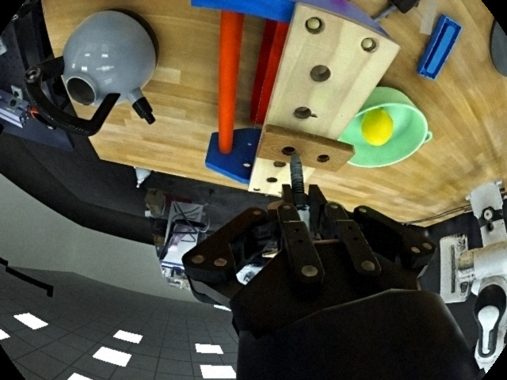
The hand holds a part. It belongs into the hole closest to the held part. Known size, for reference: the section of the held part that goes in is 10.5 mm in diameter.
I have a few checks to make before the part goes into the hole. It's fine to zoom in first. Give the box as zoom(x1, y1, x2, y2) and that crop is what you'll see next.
zoom(240, 110, 340, 210)
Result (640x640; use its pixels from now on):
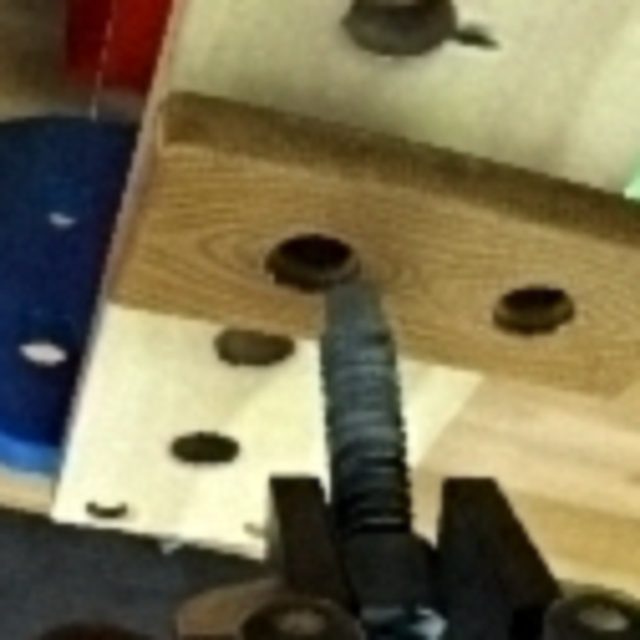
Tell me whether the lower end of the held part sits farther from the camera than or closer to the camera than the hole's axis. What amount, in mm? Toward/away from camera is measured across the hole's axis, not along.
Farther, 5.4 mm
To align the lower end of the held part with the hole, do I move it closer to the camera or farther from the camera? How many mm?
Closer, 5.4 mm
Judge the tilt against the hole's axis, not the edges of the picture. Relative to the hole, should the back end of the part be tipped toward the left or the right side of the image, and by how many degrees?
Toward the left side, 3 degrees
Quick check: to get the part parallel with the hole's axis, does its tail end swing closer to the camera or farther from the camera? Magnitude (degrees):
Farther, 1 deg
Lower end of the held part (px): [352, 296]
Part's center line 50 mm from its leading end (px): [379, 616]
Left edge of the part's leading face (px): [323, 297]
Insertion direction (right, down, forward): [0.08, -0.91, 0.41]
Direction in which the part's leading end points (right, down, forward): [0.02, -0.90, 0.44]
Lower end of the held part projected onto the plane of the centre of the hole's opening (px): [351, 285]
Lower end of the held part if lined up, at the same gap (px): [312, 275]
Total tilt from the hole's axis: 3 deg
